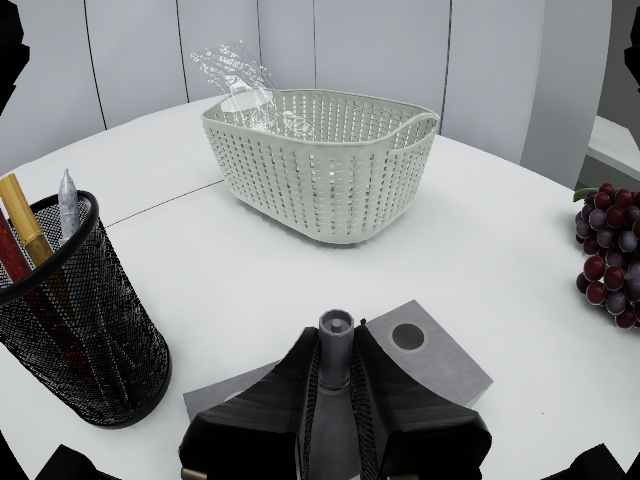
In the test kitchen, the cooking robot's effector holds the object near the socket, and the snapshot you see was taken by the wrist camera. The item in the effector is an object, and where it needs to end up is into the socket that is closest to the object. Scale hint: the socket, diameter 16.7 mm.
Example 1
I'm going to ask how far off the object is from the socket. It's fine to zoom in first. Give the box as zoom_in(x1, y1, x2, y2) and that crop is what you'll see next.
zoom_in(260, 300, 380, 420)
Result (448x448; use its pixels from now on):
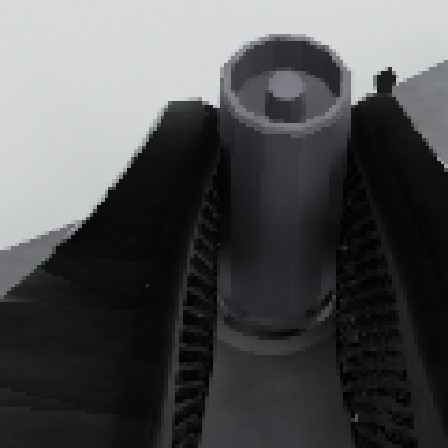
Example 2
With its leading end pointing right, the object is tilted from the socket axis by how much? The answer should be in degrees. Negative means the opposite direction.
-1
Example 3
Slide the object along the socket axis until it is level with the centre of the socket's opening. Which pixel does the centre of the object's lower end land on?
(274, 295)
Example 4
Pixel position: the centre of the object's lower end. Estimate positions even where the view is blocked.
(275, 276)
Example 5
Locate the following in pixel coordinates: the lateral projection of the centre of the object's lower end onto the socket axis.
(272, 258)
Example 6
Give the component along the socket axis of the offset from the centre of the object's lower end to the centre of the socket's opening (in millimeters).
5
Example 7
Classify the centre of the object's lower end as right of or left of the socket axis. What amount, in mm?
0 mm
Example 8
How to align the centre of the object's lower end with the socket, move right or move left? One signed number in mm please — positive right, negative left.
0
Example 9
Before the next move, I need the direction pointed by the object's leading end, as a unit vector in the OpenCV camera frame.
[0.01, 0.82, 0.57]
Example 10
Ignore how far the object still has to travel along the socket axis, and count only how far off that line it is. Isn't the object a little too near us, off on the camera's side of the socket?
Yes
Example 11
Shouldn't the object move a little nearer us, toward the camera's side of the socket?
No
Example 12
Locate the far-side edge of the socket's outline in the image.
(273, 221)
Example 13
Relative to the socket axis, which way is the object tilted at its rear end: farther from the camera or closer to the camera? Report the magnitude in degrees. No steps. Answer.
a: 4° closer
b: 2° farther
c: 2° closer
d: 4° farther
b
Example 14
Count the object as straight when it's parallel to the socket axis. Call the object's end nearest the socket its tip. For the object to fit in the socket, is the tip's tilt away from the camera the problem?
No
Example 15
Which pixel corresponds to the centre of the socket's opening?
(272, 278)
